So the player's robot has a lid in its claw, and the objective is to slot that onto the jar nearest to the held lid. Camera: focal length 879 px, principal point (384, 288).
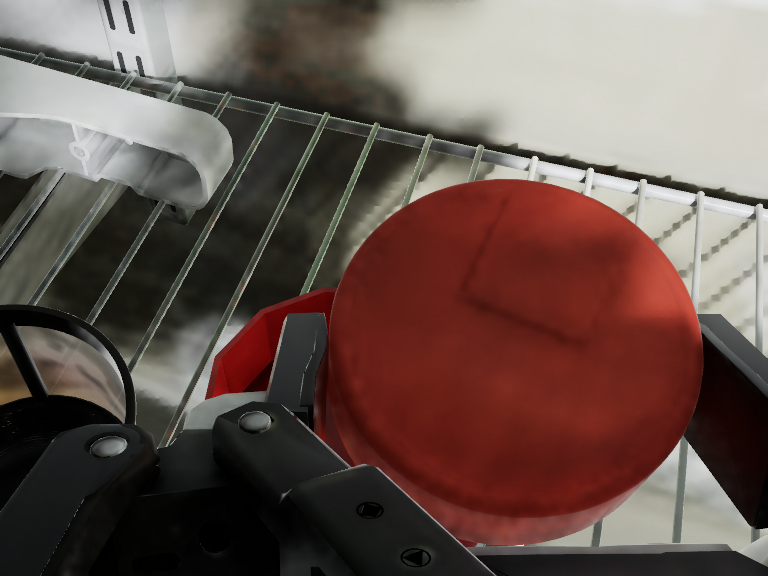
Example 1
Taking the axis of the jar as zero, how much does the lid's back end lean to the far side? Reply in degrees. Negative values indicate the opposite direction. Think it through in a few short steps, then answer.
If it were straight, the lid would be seen about 33° from end-on
It's seen about 23° from end-on
Its back end leans 33 - 23 = 10° to the near side, so its leading end points to the far side
Answer: -10
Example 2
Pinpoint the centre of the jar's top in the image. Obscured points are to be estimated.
(345, 396)
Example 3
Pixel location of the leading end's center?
(498, 376)
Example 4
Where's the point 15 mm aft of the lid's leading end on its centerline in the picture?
(509, 345)
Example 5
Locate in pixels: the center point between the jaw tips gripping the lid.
(494, 342)
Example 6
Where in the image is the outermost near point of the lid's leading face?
(485, 548)
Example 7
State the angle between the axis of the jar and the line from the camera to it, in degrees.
31
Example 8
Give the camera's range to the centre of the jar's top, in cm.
17.9 cm
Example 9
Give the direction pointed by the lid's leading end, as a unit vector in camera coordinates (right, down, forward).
[-0.01, 0.46, 0.89]
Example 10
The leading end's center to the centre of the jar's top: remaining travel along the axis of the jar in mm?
11.9 mm
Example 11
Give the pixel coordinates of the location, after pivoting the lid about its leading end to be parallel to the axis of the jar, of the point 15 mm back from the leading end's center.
(509, 331)
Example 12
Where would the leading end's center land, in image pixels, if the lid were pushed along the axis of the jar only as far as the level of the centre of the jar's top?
(490, 408)
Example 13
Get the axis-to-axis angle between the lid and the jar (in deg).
11
